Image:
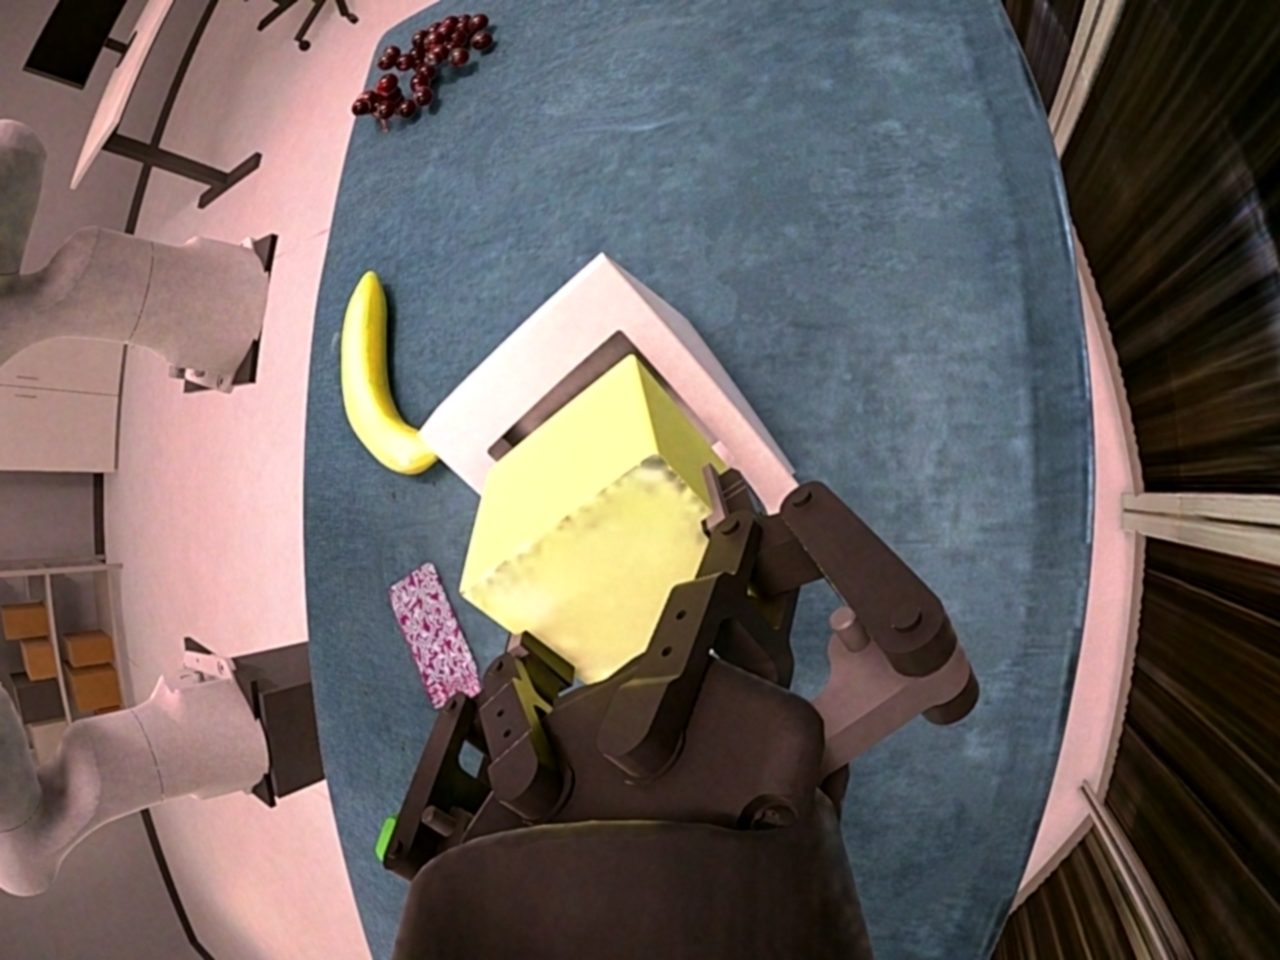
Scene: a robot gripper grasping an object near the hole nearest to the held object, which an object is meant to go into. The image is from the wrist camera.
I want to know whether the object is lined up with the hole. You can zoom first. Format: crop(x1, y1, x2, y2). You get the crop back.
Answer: crop(310, 230, 810, 730)
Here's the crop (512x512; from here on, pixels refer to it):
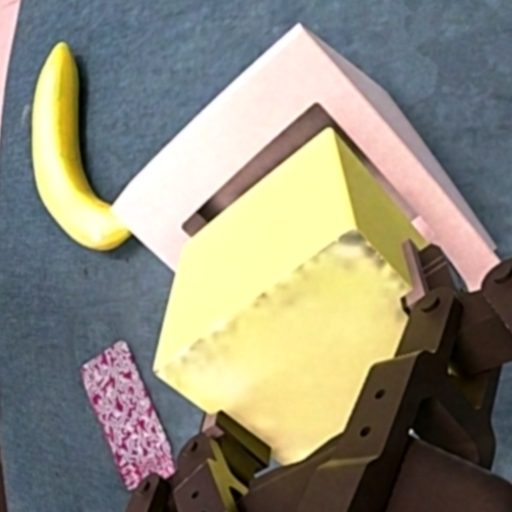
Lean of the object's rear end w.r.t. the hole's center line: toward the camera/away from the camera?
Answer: away
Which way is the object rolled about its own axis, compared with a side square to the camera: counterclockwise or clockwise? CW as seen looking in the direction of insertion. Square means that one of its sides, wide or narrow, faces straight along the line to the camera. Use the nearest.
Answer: counterclockwise
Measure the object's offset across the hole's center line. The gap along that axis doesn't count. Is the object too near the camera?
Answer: No
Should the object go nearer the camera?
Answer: Yes
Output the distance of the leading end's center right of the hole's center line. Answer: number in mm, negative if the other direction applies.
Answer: +1.2
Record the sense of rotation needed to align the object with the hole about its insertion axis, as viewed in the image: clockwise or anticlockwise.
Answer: anticlockwise
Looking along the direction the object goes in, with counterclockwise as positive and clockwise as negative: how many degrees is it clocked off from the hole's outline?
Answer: -2.1°
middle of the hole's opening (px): (308, 230)
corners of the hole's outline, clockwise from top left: (178, 225), (317, 100), (436, 235), (302, 341)
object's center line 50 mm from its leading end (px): (324, 337)
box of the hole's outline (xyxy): [178, 100, 436, 341]
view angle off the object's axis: 31.5 degrees
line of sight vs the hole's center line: 22.2 degrees
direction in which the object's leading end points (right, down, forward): [-0.09, -0.52, 0.85]
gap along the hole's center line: 13.7 mm
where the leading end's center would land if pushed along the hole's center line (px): (312, 237)
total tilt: 7.1 degrees
